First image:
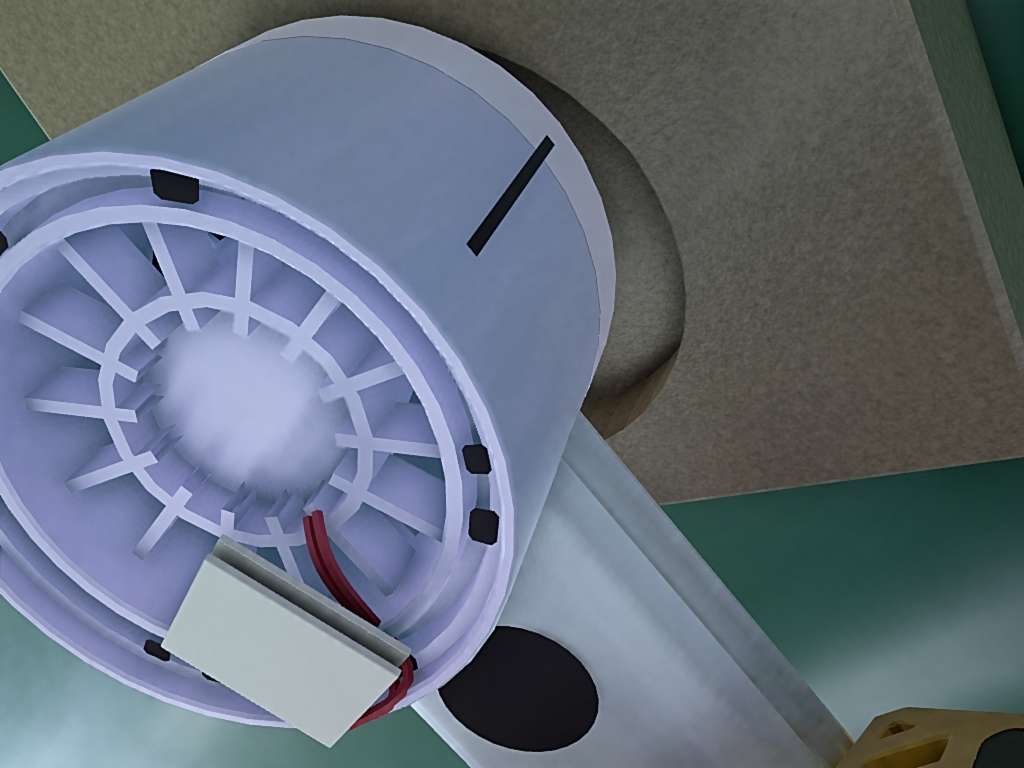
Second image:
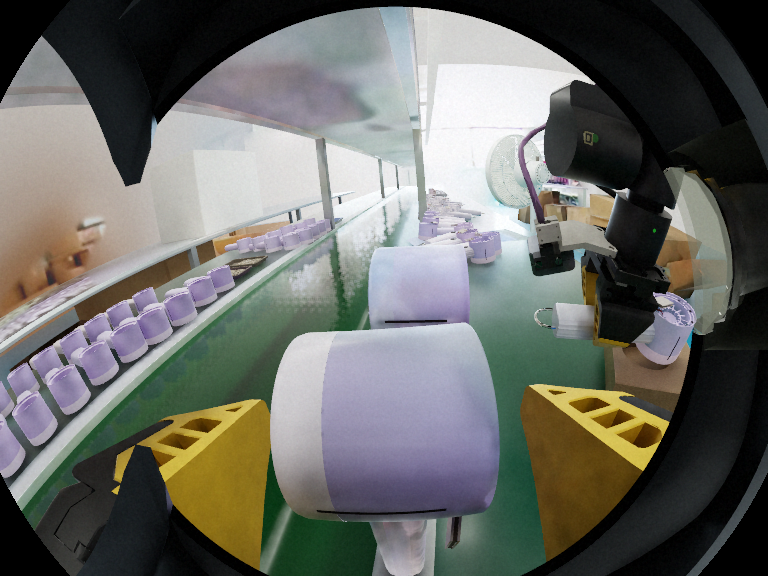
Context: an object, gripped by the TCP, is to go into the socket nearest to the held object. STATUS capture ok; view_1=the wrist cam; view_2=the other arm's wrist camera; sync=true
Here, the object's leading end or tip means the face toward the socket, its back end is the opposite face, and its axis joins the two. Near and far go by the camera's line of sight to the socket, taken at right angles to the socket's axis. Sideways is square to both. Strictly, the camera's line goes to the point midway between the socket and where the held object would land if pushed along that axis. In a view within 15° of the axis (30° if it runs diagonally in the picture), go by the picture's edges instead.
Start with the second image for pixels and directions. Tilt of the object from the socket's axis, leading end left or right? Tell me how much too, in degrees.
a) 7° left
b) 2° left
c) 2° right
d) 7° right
a

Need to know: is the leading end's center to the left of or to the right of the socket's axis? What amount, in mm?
Right, 9 mm

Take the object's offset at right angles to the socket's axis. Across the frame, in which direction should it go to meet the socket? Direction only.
left

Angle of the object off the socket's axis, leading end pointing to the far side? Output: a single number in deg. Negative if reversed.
9

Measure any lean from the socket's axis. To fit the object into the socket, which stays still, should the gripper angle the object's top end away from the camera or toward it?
Angle the top end 9 degrees away from the camera.
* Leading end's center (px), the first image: (384, 256)
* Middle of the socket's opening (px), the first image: (452, 272)
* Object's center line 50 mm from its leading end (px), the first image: (207, 457)
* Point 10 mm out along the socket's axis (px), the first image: (423, 308)
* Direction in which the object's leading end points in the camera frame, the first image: [0.24, -0.48, 0.84]
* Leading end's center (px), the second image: (656, 345)
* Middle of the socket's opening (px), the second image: (646, 352)
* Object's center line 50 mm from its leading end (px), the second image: (672, 310)
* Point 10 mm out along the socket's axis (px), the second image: (649, 345)
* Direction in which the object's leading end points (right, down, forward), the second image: [0.15, 0.84, 0.53]
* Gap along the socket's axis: 11 mm
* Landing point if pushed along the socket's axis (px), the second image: (653, 353)
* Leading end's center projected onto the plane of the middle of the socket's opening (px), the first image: (420, 217)

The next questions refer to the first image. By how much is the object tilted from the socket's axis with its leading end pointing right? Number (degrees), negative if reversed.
-1

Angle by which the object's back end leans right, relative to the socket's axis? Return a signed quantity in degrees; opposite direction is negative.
1

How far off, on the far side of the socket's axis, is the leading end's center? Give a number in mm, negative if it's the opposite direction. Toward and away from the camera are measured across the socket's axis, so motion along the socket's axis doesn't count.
-4
